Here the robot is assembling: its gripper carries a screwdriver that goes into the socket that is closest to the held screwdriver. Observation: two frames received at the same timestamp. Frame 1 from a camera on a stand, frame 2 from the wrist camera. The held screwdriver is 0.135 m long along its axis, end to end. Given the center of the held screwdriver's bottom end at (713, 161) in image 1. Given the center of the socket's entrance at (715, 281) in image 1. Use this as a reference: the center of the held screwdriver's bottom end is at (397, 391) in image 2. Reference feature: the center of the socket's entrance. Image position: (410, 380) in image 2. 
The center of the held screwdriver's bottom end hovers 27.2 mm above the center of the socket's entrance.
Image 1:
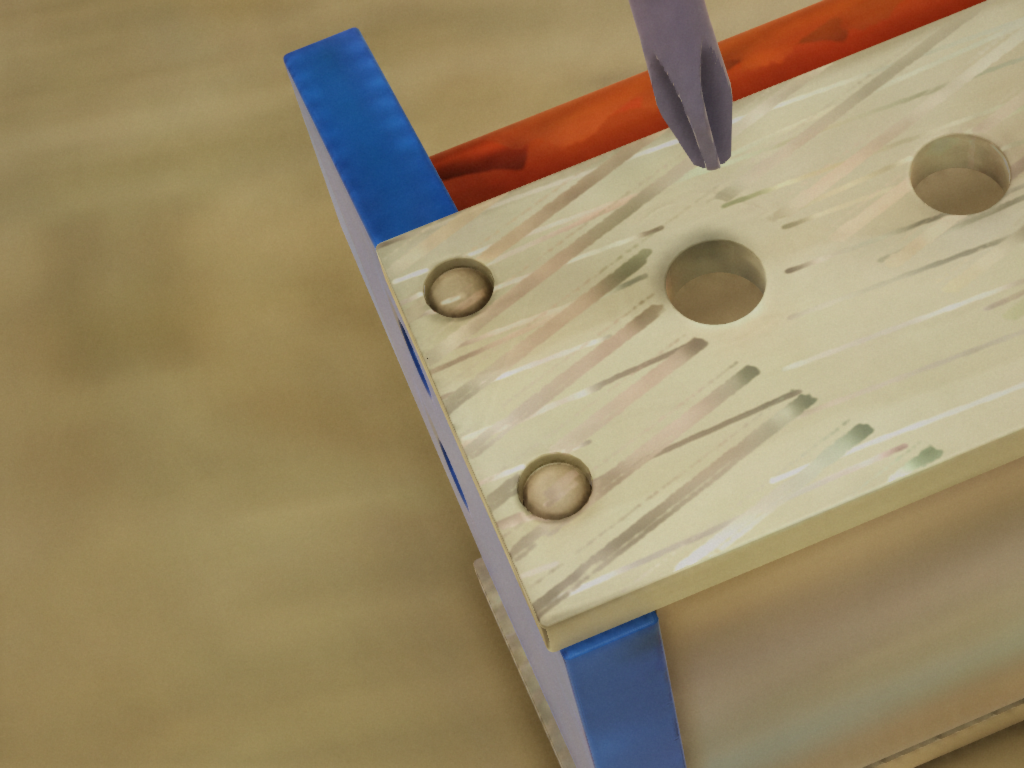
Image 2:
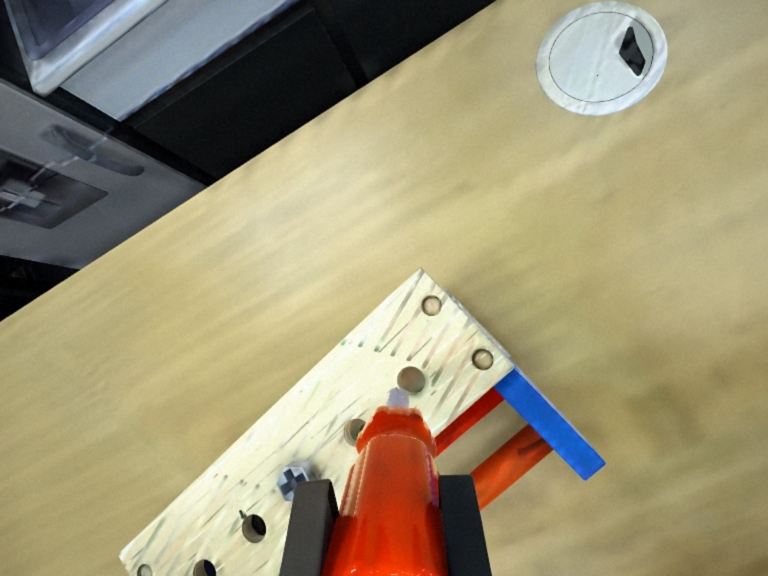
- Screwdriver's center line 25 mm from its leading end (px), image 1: (672, 21)
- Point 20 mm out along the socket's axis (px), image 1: (707, 205)
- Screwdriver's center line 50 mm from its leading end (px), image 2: (396, 433)
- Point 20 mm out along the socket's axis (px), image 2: (402, 384)
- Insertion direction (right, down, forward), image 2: [0.26, 0.11, 0.96]
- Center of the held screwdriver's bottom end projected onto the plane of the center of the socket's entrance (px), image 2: (409, 385)
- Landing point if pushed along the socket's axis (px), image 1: (724, 267)
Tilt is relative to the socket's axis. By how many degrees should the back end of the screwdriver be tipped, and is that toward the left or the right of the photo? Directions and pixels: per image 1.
8°, toward the right.
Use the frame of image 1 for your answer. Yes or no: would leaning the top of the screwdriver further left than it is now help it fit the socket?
no
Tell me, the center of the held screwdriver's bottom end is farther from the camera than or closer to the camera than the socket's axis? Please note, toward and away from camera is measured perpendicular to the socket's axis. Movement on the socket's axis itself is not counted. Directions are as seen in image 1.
Farther
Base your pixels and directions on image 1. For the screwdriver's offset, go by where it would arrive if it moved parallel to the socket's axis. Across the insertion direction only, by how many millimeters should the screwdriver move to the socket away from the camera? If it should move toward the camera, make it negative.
-2.2 mm
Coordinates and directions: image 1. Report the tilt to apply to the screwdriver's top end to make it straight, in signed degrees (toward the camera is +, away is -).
+14°
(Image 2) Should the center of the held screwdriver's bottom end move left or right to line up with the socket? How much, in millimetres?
Right, 0.5 mm
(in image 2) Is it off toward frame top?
No
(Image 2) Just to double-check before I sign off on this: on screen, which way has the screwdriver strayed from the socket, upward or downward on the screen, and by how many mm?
Downward, 2.6 mm
